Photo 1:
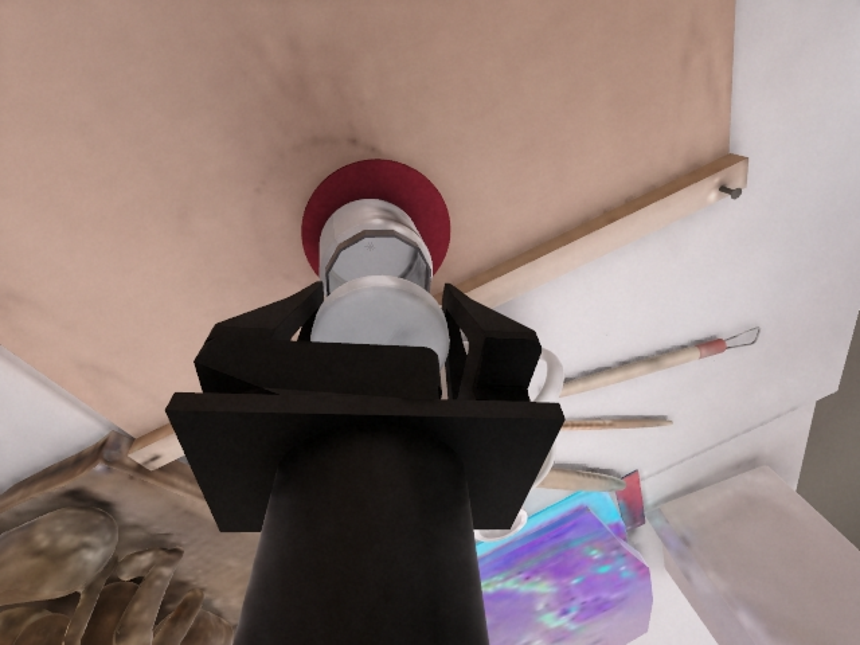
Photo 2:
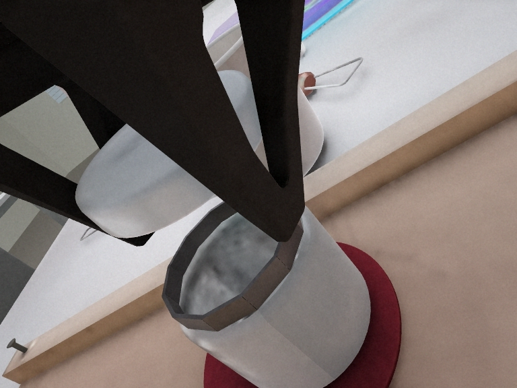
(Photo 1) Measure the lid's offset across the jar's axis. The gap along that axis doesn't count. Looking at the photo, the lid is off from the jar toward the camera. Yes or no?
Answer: No
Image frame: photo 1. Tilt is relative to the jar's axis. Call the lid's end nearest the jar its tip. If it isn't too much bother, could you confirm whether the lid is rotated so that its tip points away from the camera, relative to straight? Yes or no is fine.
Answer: Yes
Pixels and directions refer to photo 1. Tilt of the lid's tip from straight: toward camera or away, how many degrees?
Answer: Away, 3°
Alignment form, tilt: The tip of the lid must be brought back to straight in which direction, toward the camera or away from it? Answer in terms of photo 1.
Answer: The tip must be brought back 3° toward the camera.
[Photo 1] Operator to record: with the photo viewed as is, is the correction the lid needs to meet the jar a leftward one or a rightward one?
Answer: Rightward
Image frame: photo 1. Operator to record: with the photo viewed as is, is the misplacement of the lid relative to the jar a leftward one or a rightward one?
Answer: Leftward
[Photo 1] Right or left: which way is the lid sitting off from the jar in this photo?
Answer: left
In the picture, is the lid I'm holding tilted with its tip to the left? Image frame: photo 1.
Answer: No
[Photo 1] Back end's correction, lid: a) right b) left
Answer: a
